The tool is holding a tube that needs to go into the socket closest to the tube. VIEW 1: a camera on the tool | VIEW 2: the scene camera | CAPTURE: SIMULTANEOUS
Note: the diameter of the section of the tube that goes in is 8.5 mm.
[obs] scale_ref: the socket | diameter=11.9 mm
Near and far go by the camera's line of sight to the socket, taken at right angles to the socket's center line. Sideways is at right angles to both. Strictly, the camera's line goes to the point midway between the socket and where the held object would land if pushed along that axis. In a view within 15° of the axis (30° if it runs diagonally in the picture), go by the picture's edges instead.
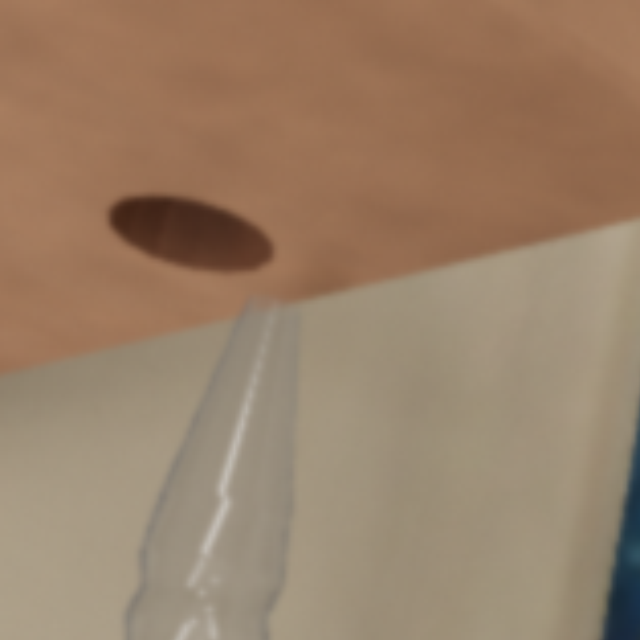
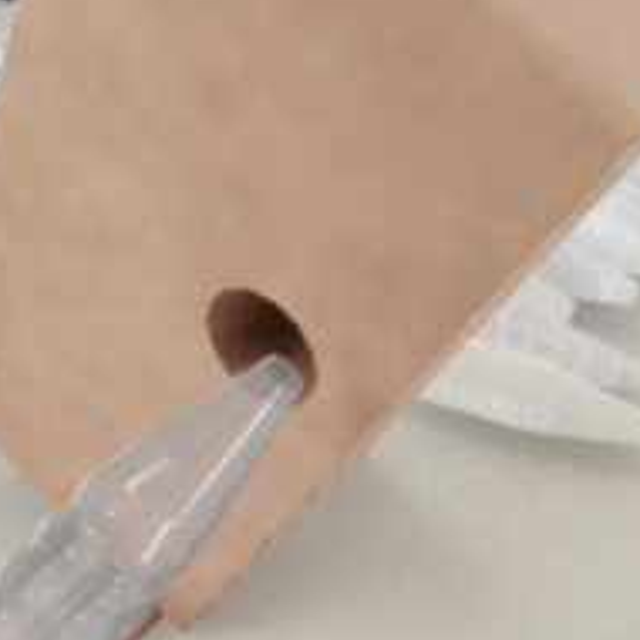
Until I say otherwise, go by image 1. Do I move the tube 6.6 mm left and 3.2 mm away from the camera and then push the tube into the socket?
No. Tilt the tube's tail end 5° towards the camera, pivoting on its leading end. Then make that move, and slide it straight in.
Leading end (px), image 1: (274, 305)
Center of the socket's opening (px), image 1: (190, 235)
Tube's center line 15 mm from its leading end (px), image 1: (222, 524)
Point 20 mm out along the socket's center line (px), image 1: (120, 511)
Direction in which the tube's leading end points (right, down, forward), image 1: [0.21, -0.93, 0.31]
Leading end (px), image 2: (284, 372)
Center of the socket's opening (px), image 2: (260, 349)
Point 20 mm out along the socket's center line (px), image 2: (97, 487)
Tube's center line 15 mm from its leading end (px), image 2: (160, 499)
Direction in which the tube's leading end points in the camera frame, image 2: [0.58, -0.62, 0.53]
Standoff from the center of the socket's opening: 4.8 mm
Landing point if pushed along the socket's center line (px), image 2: (320, 341)
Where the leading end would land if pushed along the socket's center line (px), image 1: (289, 240)
